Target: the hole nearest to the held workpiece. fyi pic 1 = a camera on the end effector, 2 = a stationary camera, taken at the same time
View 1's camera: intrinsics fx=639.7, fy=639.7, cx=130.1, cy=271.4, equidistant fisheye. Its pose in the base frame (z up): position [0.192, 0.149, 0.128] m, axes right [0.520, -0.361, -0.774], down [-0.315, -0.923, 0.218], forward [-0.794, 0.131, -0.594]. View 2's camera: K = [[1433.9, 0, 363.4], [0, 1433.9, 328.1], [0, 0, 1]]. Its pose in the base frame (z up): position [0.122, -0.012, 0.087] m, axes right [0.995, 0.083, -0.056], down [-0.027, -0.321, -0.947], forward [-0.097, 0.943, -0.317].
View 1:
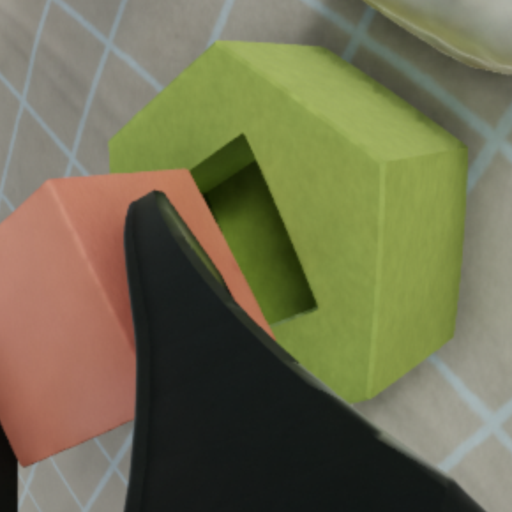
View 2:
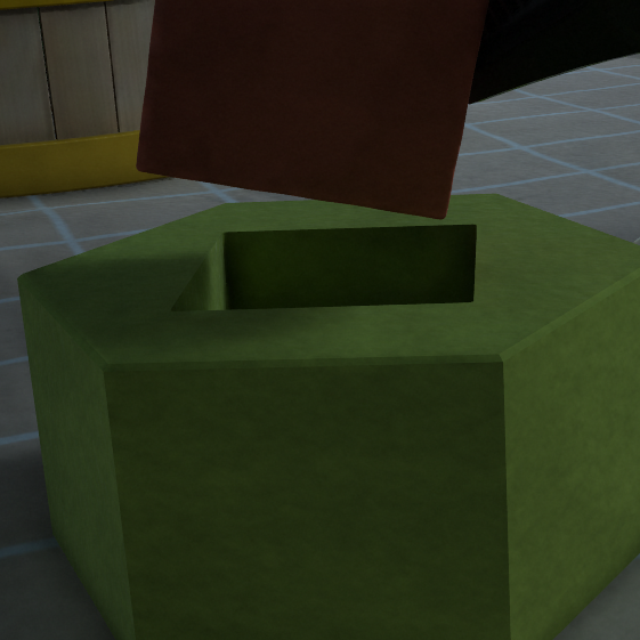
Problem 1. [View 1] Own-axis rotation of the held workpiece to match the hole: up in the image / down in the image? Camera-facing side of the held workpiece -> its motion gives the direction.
down
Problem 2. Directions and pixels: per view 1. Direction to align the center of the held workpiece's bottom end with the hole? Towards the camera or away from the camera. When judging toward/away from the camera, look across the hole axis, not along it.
towards
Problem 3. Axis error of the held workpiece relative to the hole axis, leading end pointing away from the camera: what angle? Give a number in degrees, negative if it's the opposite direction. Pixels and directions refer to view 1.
13
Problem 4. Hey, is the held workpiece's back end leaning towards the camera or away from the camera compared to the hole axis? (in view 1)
towards
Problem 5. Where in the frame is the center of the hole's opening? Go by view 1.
(221,251)
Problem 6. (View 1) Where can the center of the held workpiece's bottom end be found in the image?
(166,293)
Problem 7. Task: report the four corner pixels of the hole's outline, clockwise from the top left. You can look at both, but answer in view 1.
(141,205), (243,130), (319,310), (200,354)
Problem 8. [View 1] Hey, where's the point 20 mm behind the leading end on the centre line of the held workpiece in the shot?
(95,316)
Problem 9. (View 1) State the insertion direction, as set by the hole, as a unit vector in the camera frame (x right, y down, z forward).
[0.77, -0.22, 0.59]
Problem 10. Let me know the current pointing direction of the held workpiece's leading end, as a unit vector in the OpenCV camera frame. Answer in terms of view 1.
[0.63, -0.17, 0.76]
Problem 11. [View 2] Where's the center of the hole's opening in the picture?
(335,263)
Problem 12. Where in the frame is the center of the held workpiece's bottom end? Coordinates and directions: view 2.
(297,159)
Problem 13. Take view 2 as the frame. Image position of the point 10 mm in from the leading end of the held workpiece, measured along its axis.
(309,78)
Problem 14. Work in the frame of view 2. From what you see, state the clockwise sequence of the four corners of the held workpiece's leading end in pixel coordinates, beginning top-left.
(172,105), (430,147), (445,224), (133,174)
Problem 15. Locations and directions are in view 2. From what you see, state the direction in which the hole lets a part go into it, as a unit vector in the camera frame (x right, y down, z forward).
[0.06, 0.95, 0.32]
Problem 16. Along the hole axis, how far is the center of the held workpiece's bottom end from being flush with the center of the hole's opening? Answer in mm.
14.5 mm
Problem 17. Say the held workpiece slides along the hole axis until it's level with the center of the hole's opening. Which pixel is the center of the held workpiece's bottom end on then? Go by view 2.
(305,274)
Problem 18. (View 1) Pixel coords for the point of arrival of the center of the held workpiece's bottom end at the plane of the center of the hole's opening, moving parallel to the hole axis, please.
(219,276)
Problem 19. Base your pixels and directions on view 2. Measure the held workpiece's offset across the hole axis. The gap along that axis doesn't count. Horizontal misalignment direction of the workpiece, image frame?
left
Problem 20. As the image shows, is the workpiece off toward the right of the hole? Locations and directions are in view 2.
No
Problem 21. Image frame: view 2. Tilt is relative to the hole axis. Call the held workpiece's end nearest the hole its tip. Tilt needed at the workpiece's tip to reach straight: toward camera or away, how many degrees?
Toward, 3°
